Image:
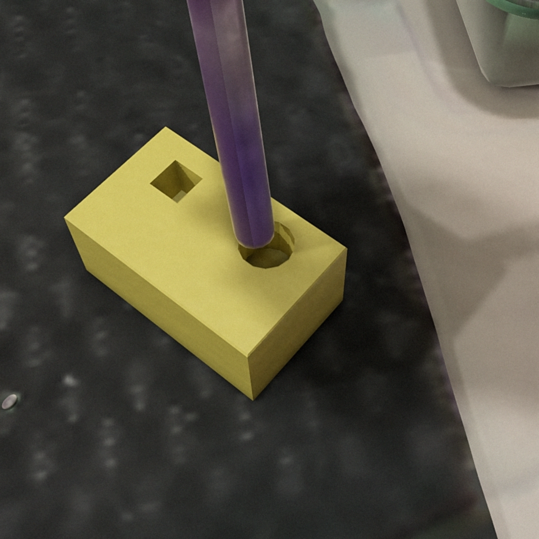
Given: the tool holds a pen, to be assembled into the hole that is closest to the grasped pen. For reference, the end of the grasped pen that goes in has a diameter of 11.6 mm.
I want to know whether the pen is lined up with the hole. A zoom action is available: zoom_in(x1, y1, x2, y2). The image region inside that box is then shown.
zoom_in(140, 130, 340, 330)
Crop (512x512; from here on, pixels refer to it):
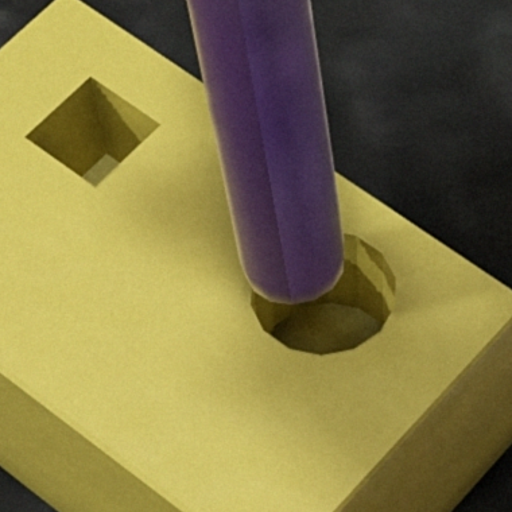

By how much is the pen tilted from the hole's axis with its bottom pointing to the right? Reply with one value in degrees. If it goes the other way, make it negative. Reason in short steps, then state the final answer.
Bottom at (295, 275)
30 mm back along its center line: (264, 82)
If it were straight, that would be at (281, 110)
The difference has a component of 15.3 px to the left
At about 10.24 px/mm, that's 15.3 / 10.24 = 1.5 mm
Its upper end leans asin(1.5 / 30) = 3° that way, so its bottom points to the right
Answer: +3

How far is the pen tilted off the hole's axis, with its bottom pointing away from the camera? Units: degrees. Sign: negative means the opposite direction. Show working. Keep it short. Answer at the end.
Bottom at (295, 275)
30 mm back along its center line: (264, 82)
If it were straight, that would be at (281, 110)
The difference has a component of 31.4 px further from the camera
At about 8.23 px/mm, that's 31.4 / 8.23 = 3.8 mm
Its upper end leans asin(3.8 / 30) = 7° that way, so its bottom points nearer to the camera
Answer: -7
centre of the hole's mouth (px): (323, 291)
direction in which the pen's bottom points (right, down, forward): [0.09, 0.60, 0.79]
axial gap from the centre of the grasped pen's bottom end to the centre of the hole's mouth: 3.9 mm
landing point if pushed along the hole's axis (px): (297, 294)
